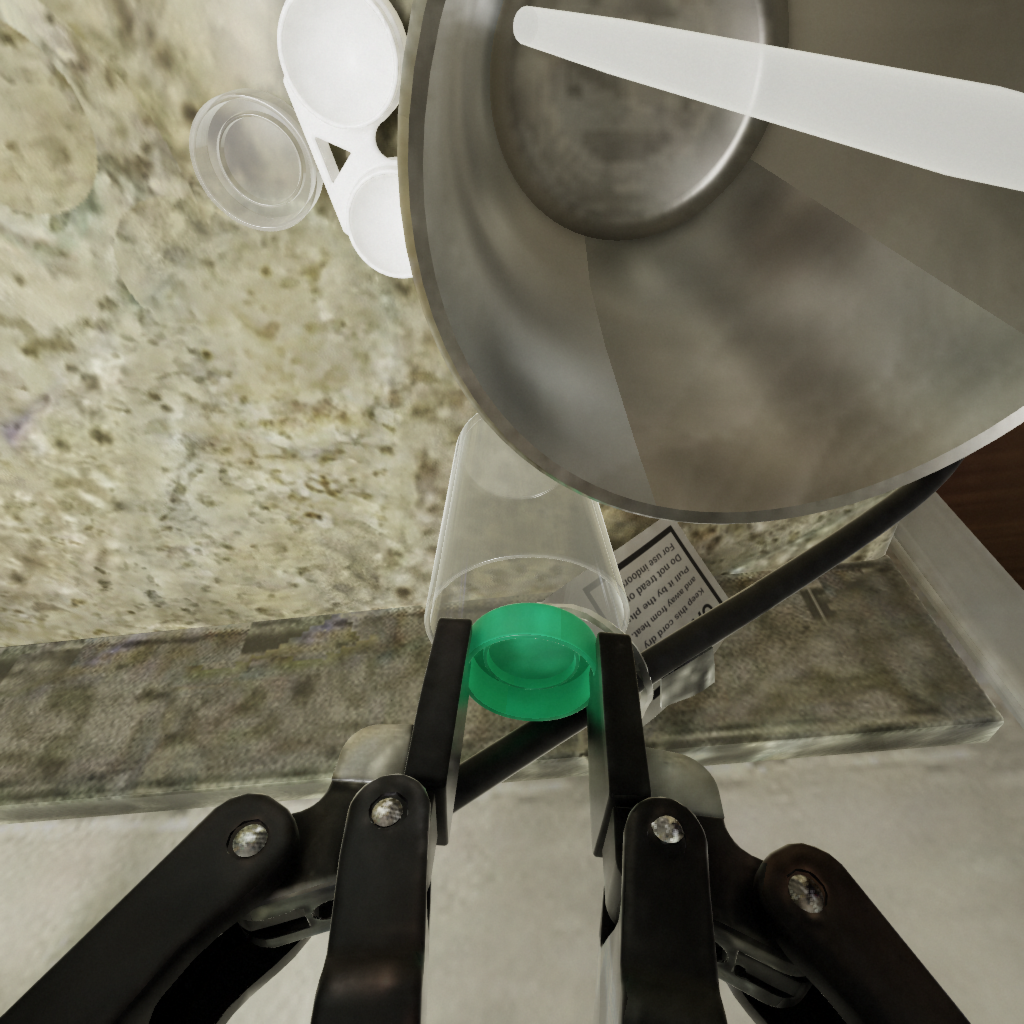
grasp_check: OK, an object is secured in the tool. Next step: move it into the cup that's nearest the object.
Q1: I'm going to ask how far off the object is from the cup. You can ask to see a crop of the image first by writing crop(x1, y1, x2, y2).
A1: crop(330, 320, 770, 760)
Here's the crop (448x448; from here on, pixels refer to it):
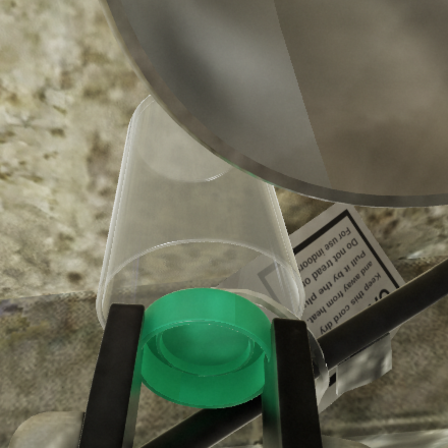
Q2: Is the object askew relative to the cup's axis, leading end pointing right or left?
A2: Right
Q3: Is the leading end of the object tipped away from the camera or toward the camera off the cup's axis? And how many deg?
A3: Away, 5 deg
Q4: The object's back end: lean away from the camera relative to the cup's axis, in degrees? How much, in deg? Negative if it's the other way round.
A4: -5
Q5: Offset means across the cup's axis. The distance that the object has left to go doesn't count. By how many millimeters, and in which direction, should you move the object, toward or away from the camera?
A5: 10.8 mm away from the camera
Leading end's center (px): (205, 332)
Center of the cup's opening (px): (200, 310)
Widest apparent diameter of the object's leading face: 135 px
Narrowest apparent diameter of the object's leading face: 88 px
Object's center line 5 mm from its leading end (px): (204, 351)
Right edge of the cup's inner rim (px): (299, 305)
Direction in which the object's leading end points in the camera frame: [0.07, -0.60, 0.79]
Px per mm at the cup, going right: 3.9
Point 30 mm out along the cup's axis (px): (206, 423)
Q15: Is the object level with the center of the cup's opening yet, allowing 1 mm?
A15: No
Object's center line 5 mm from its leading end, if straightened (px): (206, 352)
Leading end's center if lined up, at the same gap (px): (203, 360)
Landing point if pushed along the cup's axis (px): (202, 283)
